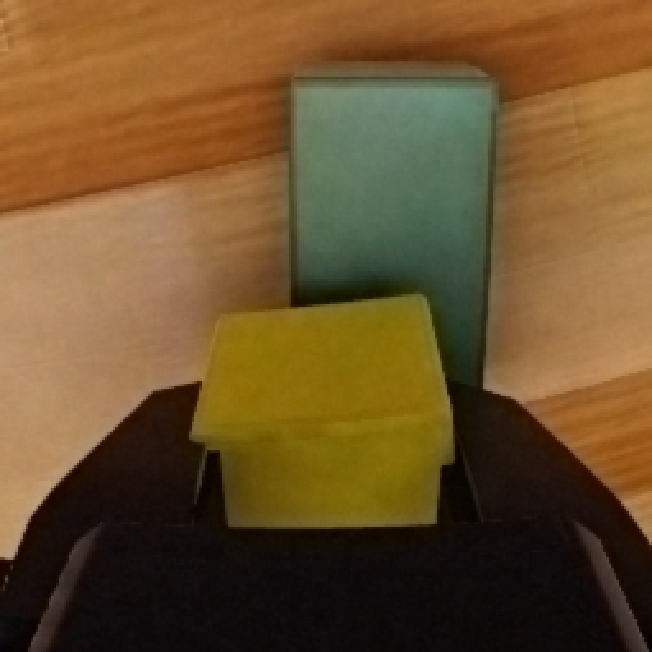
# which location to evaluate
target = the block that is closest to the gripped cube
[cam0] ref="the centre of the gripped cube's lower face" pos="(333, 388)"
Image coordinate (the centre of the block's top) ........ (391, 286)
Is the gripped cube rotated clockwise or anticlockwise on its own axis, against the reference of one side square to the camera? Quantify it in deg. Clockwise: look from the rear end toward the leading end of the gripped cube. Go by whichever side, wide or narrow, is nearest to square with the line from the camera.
Anticlockwise, 7°

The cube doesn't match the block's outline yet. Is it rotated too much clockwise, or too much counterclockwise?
It's rotated too much counterclockwise.

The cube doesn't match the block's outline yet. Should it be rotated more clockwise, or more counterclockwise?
It should be rotated more clockwise.

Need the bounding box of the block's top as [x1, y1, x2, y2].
[287, 77, 500, 462]

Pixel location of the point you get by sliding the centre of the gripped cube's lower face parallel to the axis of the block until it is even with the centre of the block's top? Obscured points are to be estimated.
(333, 375)

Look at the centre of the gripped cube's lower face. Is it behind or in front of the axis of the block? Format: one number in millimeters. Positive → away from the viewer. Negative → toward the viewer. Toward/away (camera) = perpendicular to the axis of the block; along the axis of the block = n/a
13.8

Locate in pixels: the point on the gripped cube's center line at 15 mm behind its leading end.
(334, 452)

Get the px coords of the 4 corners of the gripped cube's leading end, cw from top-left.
(216, 311), (425, 287), (439, 453), (252, 472)

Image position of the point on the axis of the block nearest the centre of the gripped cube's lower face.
(393, 296)

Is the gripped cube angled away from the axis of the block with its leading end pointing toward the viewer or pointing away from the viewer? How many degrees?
Toward, 8°

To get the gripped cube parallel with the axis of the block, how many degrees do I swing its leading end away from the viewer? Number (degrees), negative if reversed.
8
